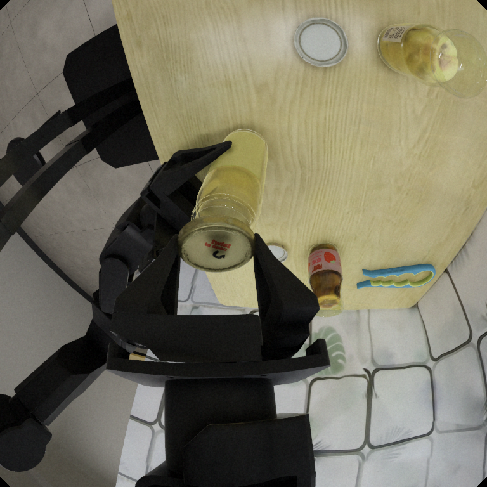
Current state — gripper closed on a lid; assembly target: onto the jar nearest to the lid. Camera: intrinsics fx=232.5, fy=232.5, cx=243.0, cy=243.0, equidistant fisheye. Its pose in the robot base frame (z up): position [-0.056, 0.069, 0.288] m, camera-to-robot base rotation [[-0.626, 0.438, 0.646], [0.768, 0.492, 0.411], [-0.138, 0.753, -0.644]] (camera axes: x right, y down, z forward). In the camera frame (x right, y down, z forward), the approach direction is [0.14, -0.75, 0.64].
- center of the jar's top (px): (221, 229)
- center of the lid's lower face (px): (216, 242)
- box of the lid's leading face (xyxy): [177, 214, 255, 265]
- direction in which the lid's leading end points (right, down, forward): [-0.07, -0.76, 0.64]
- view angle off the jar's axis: 48°
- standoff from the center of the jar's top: 16.3 mm
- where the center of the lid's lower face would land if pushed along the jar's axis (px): (221, 226)
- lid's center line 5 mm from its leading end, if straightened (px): (215, 248)

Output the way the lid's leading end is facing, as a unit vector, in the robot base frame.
[0.13, -0.16, -0.98]

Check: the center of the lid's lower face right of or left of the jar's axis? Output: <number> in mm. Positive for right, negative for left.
-1.1

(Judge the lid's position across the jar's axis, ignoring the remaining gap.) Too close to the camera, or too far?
Too close.

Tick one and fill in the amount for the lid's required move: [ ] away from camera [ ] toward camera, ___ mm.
Away from camera, 2.3 mm

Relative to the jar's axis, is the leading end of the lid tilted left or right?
left

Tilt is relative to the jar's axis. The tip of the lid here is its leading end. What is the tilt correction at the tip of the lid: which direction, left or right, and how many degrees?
Right, 11°

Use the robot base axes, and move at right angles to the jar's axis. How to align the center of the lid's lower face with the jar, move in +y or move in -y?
+y

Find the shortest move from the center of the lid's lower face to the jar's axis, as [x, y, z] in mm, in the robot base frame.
[1.6, 2.0, 0.0]
